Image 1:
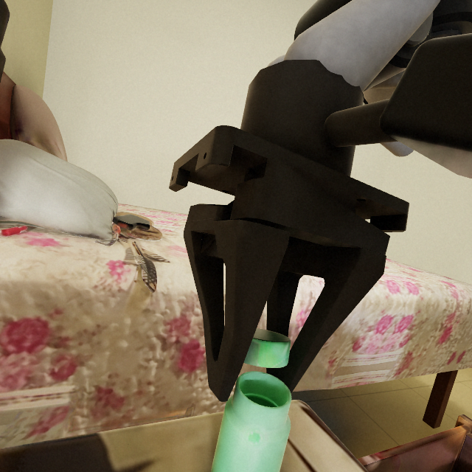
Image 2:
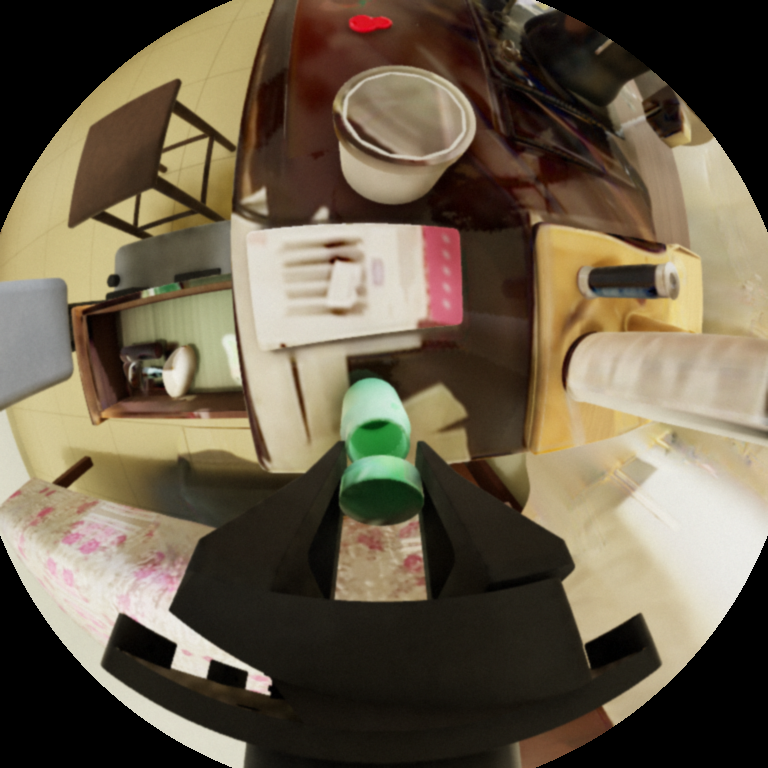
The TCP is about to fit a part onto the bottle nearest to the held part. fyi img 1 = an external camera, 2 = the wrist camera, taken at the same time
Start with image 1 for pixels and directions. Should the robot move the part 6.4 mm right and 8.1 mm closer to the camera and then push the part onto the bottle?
Not yet. Swing the part's back end 4.6 degrees right and 14.6 degrees closer to the camera, pivoting on its leading end. Then make that move, and slide it straight on.
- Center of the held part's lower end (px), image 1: (256, 357)
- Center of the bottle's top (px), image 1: (263, 387)
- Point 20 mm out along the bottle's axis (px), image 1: (273, 346)
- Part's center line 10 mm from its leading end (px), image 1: (259, 335)
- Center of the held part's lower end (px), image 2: (381, 481)
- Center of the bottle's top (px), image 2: (378, 447)
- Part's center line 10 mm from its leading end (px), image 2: (381, 503)
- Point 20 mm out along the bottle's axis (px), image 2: (383, 477)
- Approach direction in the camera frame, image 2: [-0.10, -0.28, 0.95]
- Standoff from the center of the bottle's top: 8.3 mm
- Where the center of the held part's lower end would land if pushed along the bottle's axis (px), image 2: (379, 469)
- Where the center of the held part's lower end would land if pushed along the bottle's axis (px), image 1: (252, 373)
